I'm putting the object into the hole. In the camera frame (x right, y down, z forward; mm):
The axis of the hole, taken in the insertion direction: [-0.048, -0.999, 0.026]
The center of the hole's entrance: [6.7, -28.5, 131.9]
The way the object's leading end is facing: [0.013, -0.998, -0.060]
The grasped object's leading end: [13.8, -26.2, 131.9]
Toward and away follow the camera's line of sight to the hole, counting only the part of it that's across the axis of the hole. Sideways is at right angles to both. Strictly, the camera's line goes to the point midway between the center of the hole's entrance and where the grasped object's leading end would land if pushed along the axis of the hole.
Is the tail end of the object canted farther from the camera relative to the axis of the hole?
yes

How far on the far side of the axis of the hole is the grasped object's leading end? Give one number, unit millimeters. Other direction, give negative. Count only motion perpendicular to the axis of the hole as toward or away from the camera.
+0.6

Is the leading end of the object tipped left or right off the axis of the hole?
right

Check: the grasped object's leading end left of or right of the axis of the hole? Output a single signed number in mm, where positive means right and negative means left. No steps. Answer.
+6.9
